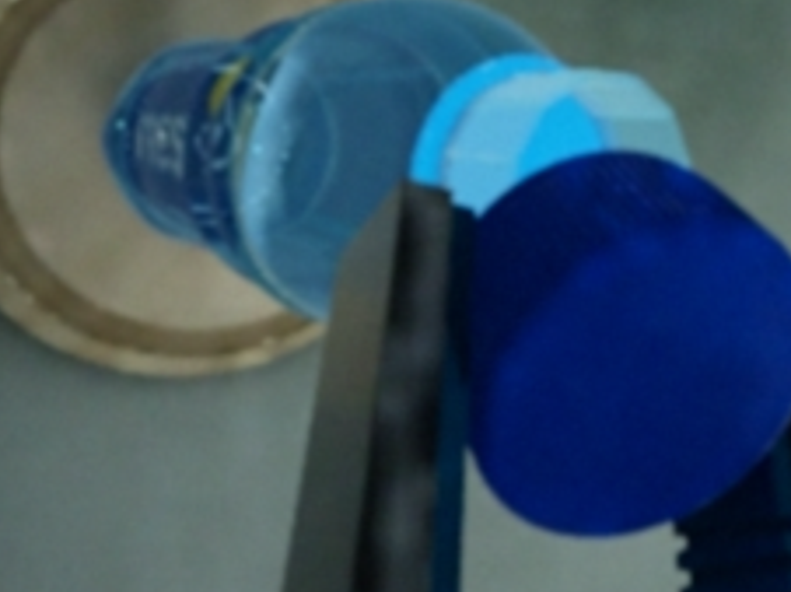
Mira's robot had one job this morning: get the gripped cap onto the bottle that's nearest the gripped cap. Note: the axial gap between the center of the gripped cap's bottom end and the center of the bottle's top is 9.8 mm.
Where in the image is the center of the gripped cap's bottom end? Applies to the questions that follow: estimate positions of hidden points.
(589, 294)
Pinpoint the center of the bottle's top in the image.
(605, 192)
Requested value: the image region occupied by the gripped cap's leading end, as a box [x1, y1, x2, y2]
[432, 147, 727, 424]
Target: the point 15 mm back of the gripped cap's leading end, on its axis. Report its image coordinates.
(641, 365)
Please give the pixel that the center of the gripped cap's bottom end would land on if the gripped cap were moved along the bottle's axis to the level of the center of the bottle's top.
(543, 280)
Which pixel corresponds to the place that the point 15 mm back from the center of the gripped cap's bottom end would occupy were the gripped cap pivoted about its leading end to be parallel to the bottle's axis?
(675, 318)
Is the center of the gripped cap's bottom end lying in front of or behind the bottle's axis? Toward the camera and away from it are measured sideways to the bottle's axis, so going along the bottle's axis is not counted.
in front
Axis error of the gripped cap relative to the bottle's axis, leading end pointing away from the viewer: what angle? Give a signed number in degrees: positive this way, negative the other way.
11
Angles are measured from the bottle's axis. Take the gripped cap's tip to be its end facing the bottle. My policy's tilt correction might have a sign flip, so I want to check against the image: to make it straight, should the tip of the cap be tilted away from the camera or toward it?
The tip should be tilted toward the camera.
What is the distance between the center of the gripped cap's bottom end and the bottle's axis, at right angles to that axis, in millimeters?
16.0
